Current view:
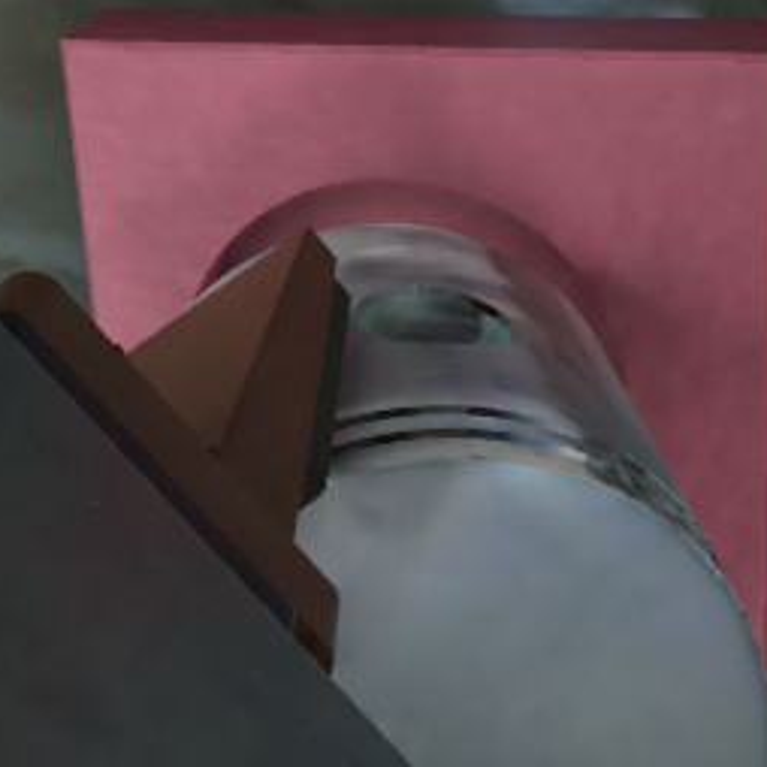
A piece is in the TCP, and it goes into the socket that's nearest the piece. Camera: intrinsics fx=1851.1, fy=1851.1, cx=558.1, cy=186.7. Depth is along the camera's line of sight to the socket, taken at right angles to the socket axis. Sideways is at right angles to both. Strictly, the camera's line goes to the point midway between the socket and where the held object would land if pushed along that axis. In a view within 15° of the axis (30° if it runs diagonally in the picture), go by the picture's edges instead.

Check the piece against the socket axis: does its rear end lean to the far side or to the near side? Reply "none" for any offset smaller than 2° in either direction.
Near side
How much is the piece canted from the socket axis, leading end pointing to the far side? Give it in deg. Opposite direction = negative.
12
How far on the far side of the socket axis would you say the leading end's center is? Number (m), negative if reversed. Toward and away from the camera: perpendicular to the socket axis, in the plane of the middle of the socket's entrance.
-0.0052
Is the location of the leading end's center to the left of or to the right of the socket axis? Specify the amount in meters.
Right, 0.0013 m
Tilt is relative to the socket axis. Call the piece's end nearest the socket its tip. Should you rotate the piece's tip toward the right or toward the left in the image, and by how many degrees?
Toward the right, 14°
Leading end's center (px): (379, 464)
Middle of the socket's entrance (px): (401, 390)
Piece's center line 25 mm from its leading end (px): (398, 567)
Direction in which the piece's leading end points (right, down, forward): [-0.17, -0.27, 0.95]
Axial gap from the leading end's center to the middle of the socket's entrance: 0.0264 m
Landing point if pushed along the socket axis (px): (426, 361)
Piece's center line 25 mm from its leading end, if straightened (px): (322, 587)
